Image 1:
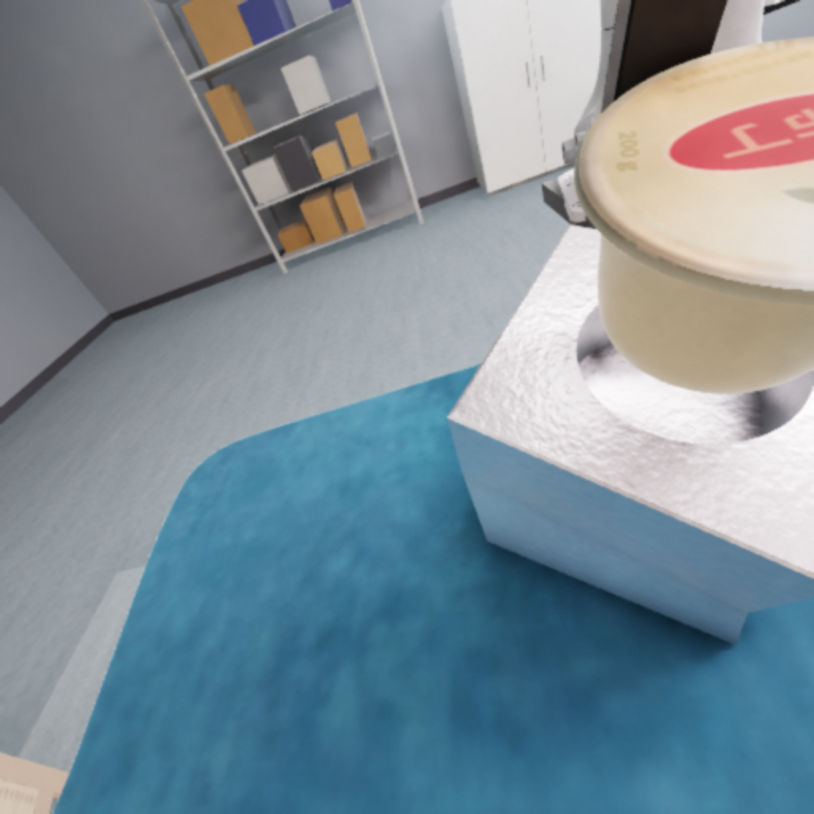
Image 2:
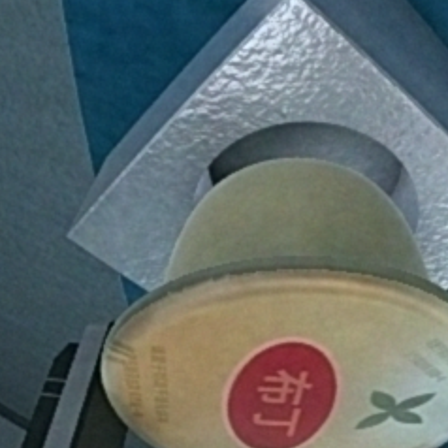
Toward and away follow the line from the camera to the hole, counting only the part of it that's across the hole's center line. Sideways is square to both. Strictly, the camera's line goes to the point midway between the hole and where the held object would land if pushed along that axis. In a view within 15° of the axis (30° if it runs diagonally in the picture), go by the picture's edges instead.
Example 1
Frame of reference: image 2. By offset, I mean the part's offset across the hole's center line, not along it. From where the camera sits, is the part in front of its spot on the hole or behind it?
in front

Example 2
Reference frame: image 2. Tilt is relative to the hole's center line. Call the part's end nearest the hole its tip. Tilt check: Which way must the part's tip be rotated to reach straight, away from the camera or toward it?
The tip must be rotated 2° away from the camera.

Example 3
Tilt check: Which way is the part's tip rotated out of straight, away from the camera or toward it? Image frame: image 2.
The tip is rotated 2° toward the camera.

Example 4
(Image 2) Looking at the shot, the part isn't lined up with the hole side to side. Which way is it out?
Left

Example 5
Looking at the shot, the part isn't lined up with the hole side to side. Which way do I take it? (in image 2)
Right
